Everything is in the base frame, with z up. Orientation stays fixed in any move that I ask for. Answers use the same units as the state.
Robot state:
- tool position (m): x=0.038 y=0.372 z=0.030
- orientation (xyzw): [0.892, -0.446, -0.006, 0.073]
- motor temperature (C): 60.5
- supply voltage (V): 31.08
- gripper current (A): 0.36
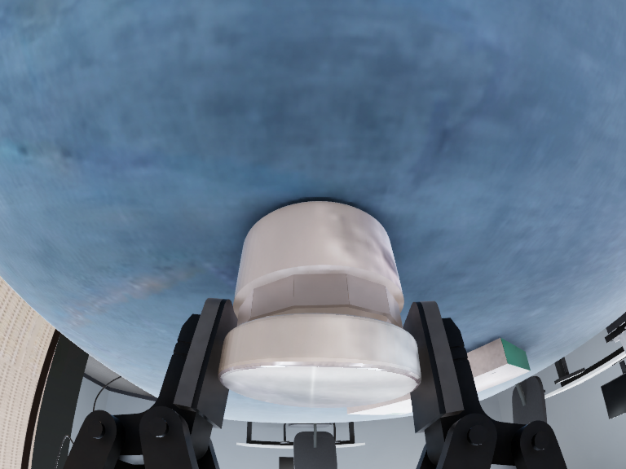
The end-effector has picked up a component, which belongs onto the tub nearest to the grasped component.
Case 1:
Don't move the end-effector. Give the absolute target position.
x=0.038 y=0.372 z=0.030

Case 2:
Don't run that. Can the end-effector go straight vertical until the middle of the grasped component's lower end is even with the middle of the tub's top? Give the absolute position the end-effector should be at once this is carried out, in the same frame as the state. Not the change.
x=0.038 y=0.372 z=0.026
